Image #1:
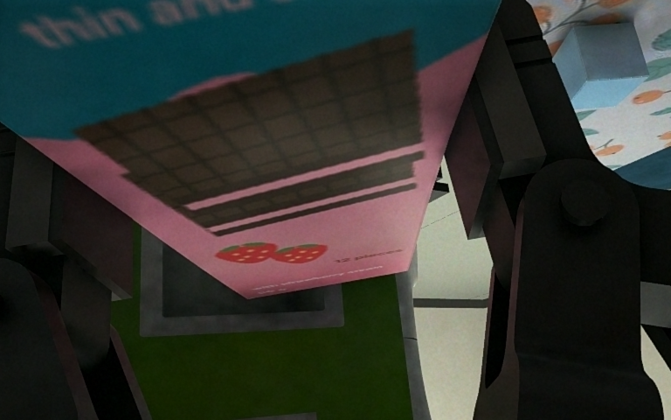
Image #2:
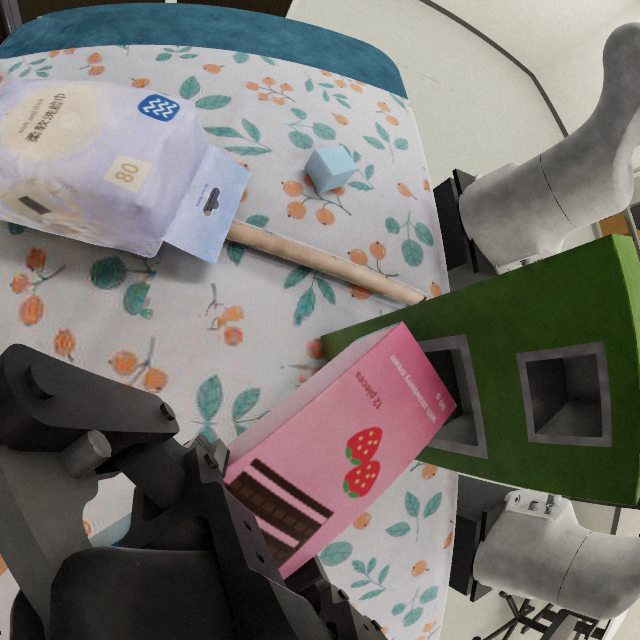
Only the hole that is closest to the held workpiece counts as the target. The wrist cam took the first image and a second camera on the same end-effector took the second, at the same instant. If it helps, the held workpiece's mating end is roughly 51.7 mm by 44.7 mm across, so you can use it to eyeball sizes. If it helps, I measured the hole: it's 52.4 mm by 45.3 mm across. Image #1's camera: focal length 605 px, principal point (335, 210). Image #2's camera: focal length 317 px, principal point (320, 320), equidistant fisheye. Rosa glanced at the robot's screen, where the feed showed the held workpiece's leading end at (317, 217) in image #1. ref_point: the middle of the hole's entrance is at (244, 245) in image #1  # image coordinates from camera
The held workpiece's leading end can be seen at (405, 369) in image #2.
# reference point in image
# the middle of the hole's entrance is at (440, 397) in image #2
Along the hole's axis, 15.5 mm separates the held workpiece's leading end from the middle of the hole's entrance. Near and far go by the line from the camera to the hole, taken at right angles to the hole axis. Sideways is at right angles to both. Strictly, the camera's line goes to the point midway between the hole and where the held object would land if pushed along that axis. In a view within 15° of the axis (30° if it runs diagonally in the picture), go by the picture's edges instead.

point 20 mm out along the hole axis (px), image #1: (256, 226)
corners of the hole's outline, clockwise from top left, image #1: (162, 178), (315, 184), (326, 311), (162, 317)
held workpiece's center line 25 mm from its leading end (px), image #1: (310, 194)
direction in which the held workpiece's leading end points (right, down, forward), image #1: [0.05, 0.27, 0.96]
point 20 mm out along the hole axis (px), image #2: (412, 410)
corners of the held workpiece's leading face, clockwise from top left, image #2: (357, 338), (403, 318), (458, 404), (405, 407)
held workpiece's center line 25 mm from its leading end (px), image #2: (374, 400)
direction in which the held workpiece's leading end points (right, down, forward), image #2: [0.73, -0.52, 0.44]
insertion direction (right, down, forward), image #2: [0.90, -0.19, 0.40]
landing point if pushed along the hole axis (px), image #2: (426, 361)
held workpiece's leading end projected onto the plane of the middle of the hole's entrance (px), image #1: (304, 232)
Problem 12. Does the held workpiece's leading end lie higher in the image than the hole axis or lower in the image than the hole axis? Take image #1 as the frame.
higher
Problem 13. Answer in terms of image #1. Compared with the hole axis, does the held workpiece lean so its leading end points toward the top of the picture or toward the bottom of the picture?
up
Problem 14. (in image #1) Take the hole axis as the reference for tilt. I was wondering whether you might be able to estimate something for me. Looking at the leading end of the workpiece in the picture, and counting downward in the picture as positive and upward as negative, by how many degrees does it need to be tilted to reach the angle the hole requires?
+5°
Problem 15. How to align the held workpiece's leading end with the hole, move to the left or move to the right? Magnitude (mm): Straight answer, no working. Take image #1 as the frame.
20.2 mm left
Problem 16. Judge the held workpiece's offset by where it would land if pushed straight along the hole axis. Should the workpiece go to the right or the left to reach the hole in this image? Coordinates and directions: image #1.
The left
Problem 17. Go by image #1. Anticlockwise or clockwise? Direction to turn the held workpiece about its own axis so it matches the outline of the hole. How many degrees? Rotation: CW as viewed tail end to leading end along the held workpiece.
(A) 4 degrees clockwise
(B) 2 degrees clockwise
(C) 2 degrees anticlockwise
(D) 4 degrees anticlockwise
A
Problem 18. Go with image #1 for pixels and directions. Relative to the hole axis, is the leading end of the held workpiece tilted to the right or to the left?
right
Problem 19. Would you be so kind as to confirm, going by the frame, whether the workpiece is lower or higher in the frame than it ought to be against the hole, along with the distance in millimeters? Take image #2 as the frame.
Higher, 21.3 mm
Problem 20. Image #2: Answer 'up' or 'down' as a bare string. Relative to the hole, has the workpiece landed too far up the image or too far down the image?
up
